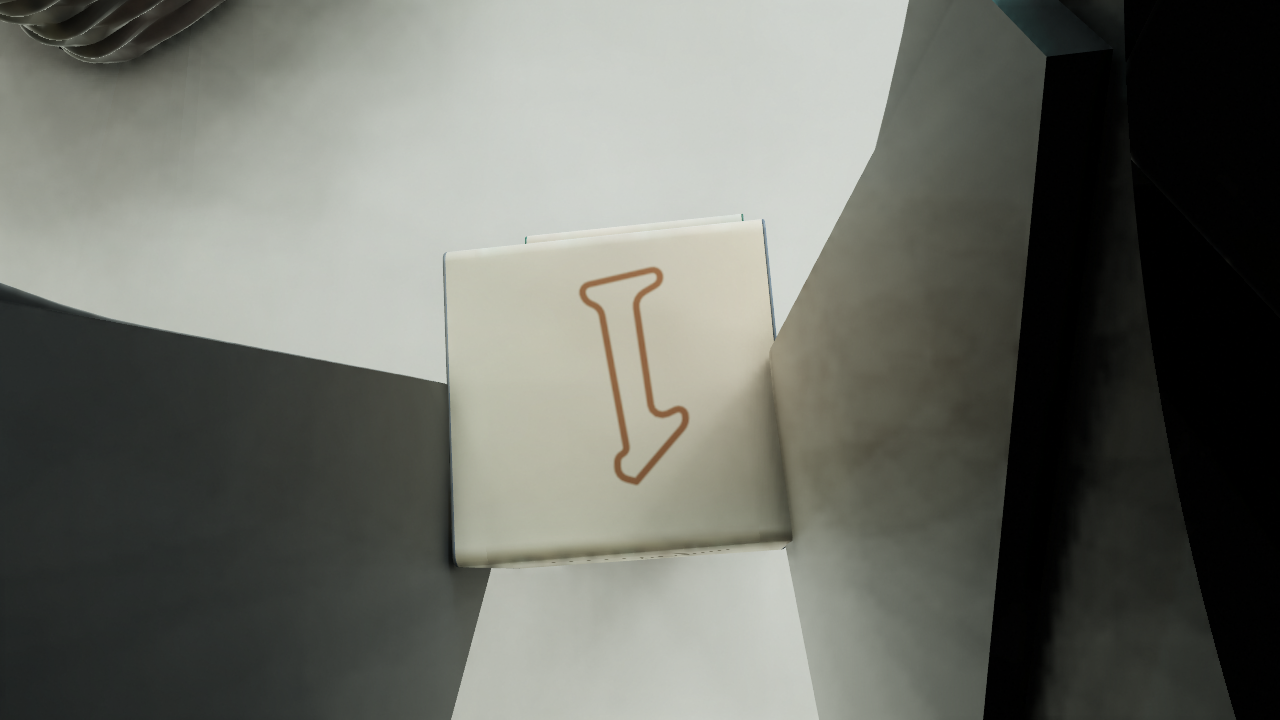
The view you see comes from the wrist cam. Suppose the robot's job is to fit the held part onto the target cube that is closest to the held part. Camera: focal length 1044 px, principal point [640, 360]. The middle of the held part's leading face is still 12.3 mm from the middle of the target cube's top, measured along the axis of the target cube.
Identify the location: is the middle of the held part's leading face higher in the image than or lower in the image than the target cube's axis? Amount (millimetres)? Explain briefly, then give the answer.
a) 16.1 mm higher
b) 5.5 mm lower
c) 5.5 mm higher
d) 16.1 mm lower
Bottom at [641, 432], target cube at [639, 326]
Gap along the axis ≈ 12.3 mm
Pushed straight on, it lands at [652, 446]
Its miss has a component of 119.7 px toward the bottom of the picture
Scale that way ≈ 7.45 px/mm
Offset = 119.7 / 7.45 = 16.1 mm
Final answer: d
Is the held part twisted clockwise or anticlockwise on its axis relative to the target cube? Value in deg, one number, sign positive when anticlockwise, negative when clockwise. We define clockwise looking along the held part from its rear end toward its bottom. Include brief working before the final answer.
Across its bottom, its midline runs from [514, 443] to [770, 421]
Matched to the target cube, that would run from [514, 443] to [770, 421]
So it's rolled about 0°
Final answer: 0
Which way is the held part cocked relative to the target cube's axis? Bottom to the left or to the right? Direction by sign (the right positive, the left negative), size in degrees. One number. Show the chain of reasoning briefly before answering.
Bottom at [641, 432]
30 mm back along its center line: [602, 386]
If it were straight, that would be at [601, 383]
The difference has a component of 1.0 px to the right
At about 10.89 px/mm, that's 1.0 / 10.89 = 0.1 mm
Its rear end leans asin(0.1 / 30) = 0° that way
Final answer: 0
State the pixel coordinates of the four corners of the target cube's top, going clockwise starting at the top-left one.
[523, 233], [744, 209], [765, 427], [532, 446]
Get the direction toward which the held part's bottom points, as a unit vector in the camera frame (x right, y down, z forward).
[0.12, 0.21, 0.97]
